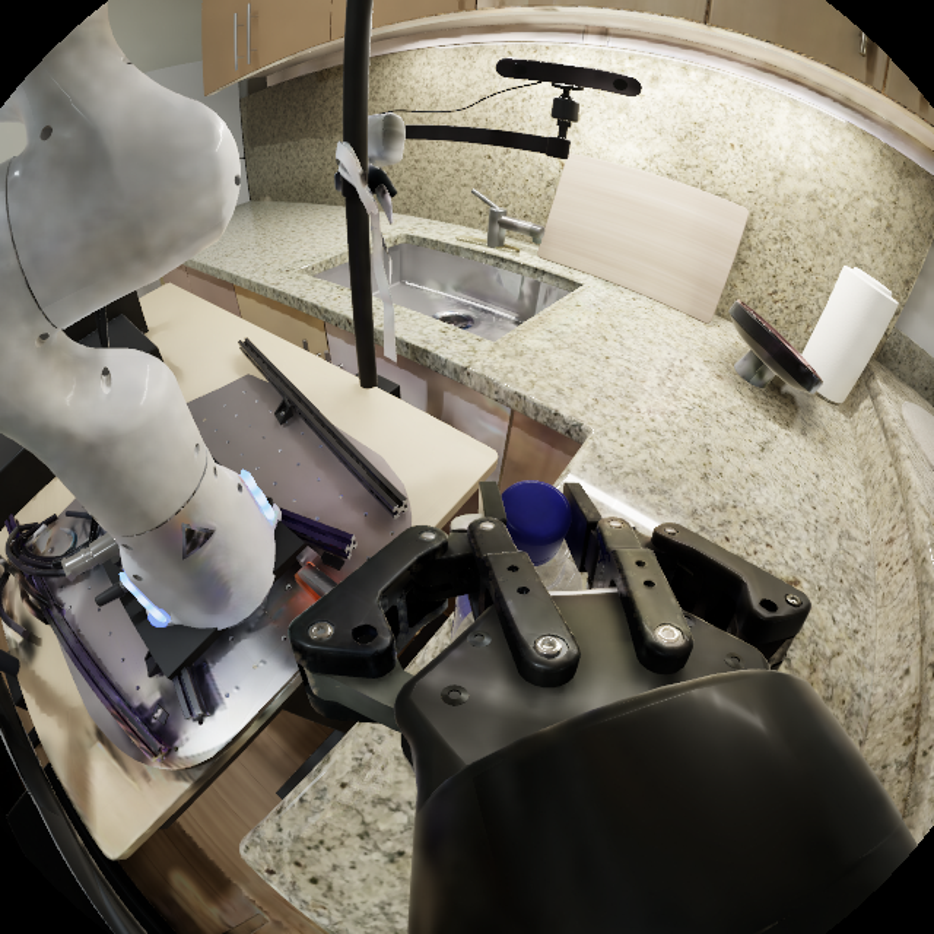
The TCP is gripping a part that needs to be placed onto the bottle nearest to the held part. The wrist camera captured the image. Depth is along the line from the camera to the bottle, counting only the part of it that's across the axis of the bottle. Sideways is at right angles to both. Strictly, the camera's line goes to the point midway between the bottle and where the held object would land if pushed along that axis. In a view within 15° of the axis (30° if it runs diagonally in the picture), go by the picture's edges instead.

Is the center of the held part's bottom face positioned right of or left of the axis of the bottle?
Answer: left

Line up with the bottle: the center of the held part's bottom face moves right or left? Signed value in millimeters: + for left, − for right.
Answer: -7.9
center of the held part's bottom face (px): x=527, y=536
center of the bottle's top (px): x=544, y=541
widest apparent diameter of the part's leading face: 69 px
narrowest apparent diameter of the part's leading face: 59 px
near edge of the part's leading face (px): x=515, y=565
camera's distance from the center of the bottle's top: 18.0 cm
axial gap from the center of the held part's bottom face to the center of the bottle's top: 3.4 mm
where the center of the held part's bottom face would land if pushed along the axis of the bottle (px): x=525, y=540
